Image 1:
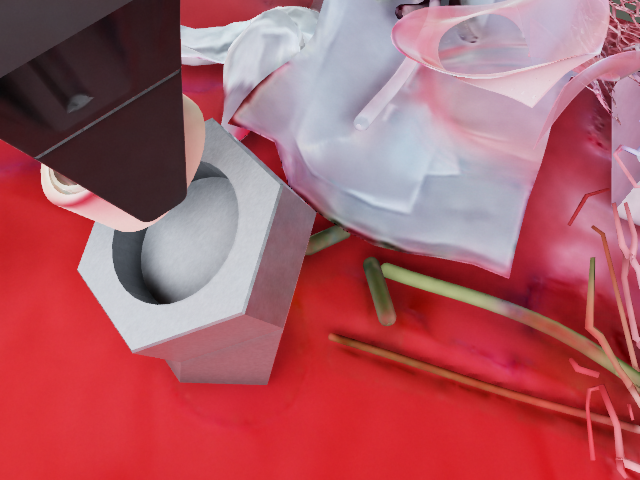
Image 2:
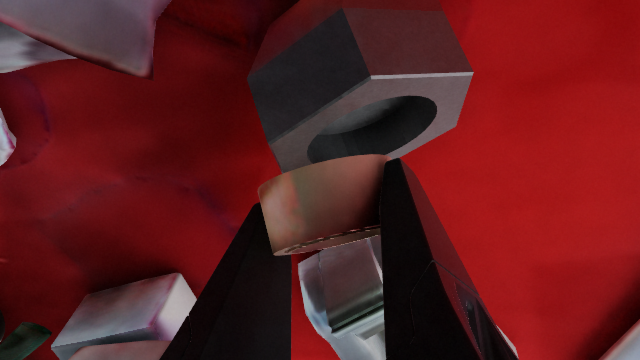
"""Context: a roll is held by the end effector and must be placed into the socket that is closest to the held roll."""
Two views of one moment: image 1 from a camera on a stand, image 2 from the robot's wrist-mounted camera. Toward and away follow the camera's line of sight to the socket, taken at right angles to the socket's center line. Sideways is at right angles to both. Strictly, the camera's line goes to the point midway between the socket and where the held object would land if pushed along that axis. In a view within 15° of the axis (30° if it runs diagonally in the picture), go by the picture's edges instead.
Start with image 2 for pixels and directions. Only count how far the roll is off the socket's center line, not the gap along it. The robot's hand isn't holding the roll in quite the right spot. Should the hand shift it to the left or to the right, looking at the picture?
It should shift it to the right.
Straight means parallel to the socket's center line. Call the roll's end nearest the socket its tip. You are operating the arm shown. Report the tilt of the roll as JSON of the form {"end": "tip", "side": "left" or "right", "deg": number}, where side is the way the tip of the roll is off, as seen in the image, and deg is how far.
{"end": "tip", "side": "right", "deg": 5}
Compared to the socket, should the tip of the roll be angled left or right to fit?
Left.
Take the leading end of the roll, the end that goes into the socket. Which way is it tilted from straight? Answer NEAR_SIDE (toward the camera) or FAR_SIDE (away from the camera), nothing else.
NEAR_SIDE
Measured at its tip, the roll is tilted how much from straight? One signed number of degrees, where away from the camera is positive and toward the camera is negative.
-7°
